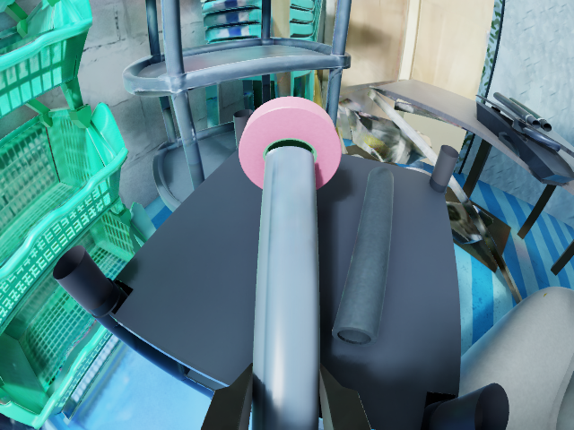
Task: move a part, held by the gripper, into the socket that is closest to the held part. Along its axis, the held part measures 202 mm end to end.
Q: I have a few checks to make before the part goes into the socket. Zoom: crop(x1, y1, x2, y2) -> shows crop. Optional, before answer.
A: crop(190, 70, 420, 300)
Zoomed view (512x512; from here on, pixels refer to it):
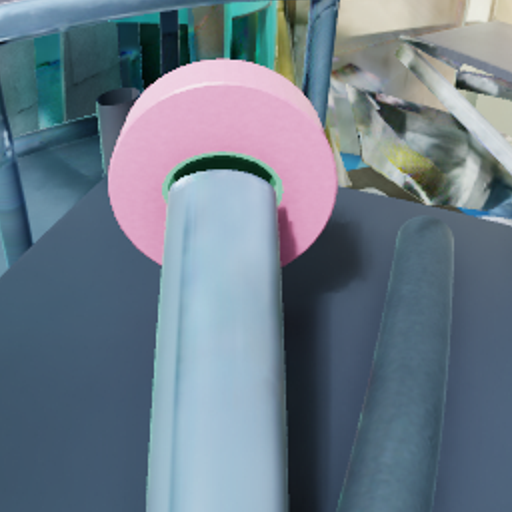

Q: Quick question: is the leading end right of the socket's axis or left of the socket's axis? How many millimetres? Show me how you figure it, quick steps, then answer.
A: Leading end at [222, 196], socket at [222, 191]
Gap along the axis ≈ 6.5 mm
Pushed straight in, it lands at [222, 186]
Its miss has a component of 0.3 px left
Scale that way ≈ 3.16 px/mm
Offset = 0.3 / 3.16 = 0.1 mm
Answer: 0.1 mm left

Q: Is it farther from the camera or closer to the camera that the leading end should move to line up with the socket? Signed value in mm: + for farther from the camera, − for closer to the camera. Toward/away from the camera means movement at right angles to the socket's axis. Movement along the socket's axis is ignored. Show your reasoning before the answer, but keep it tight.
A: Leading end at [222, 196], socket at [222, 191]
Gap along the axis ≈ 6.5 mm
Pushed straight in, it lands at [222, 186]
Its miss has a component of 5.2 px closer to the camera
Scale that way ≈ 2.74 px/mm
Offset = 5.2 / 2.74 = 1.9 mm
Answer: +1.9

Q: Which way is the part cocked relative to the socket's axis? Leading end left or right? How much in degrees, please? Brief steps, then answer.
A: Leading end at [222, 196]
50 mm back along its center line: [220, 340]
If it were straight, that would be at [221, 299]
The difference has a component of 1.0 px left
At about 4.03 px/mm, that's 1.0 / 4.03 = 0.2 mm
Its tail end leans asin(0.2 / 50) = 0° that way
Answer: 0°

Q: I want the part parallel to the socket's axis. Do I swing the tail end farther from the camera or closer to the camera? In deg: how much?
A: 19° closer

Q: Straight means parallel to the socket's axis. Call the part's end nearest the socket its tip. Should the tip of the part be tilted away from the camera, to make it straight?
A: Yes
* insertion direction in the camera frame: [0.01, -0.67, 0.74]
